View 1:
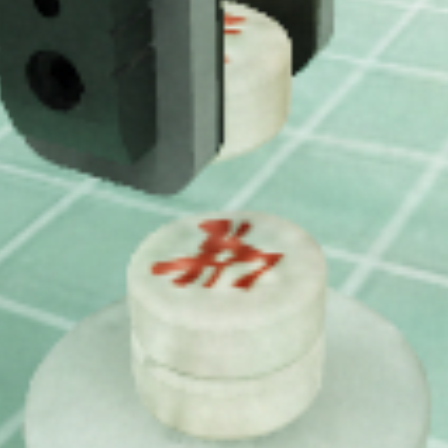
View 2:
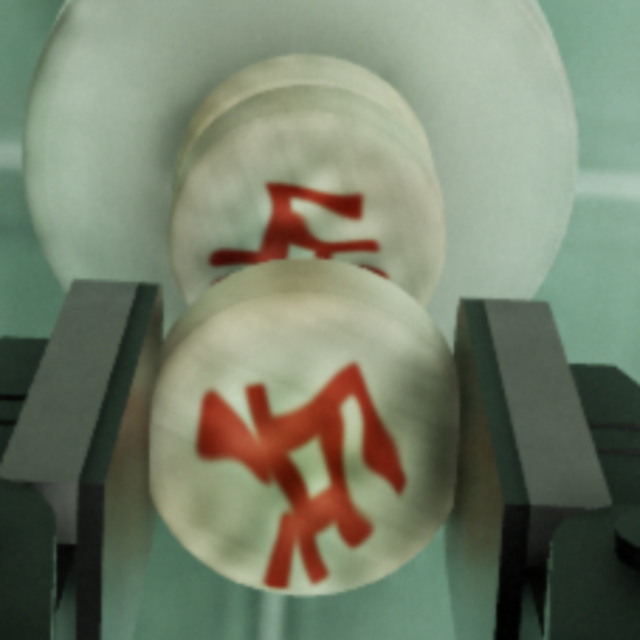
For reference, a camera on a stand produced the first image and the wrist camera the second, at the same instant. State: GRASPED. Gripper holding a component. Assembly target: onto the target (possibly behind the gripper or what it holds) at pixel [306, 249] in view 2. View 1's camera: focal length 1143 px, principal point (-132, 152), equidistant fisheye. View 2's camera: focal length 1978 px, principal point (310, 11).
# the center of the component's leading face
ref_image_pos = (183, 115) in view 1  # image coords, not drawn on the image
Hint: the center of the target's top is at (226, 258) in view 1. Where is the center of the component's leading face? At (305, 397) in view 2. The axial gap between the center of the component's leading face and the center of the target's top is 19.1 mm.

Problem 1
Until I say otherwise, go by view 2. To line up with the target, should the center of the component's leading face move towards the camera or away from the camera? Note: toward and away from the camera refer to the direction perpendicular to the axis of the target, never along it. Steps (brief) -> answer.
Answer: View 2: leading end at (305, 397), target at (306, 249)
View 1: leading end at (183, 115), target at (226, 258)
Let g be the gap along the axis, d the offset away from view 2's camera, and s the offset to the right in view 2
s ≈ 0.4 mm
In view 2 it looks 11.9 mm out along the axis: 0.41 g + 0.91 d = 11.9
In view 1 it looks 16.8 mm out along the axis: 0.83 g + 0.27 d - 0.49 s = 16.8
Solving: g = 19.0 mm, d = 4.5 mm
Final answer: Towards
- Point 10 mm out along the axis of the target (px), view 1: (223, 188)
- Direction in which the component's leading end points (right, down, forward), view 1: [0.16, 0.86, 0.48]
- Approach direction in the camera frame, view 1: [0.20, 0.87, 0.45]
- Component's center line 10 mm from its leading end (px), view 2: (303, 454)
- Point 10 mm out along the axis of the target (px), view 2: (304, 297)
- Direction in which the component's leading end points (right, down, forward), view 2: [0.01, -0.24, 0.97]
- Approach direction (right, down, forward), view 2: [0.01, -0.29, 0.96]
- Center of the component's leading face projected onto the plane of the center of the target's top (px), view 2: (308, 295)
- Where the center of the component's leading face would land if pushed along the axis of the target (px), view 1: (193, 252)
